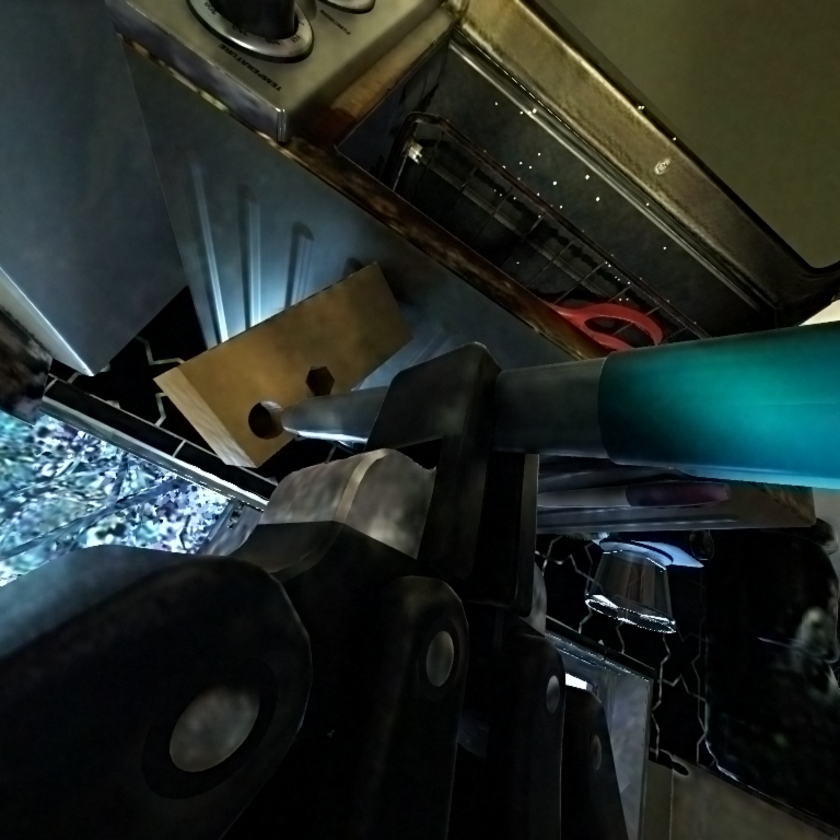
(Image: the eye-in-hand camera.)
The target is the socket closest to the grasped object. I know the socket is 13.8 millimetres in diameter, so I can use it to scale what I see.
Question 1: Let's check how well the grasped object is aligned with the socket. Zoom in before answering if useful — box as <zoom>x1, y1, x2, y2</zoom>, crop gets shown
<zoom>230, 340, 400, 510</zoom>
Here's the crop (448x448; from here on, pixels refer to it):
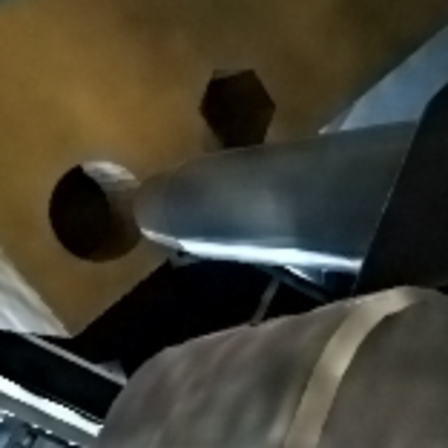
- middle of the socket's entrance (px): [100, 211]

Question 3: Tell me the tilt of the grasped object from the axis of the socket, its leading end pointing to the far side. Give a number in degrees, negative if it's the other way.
2

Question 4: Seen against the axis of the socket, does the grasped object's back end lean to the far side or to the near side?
near side
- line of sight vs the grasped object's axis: 26°

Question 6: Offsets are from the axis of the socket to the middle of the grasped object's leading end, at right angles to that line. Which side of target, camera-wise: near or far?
Far.

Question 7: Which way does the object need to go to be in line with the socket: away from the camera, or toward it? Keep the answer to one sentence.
It needs to go toward the camera.
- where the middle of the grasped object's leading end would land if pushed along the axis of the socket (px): [112, 212]
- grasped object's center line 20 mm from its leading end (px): [249, 204]
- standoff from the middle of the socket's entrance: 16 mm
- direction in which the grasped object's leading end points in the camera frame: [-0.71, 0.01, 0.70]
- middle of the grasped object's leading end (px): [167, 207]
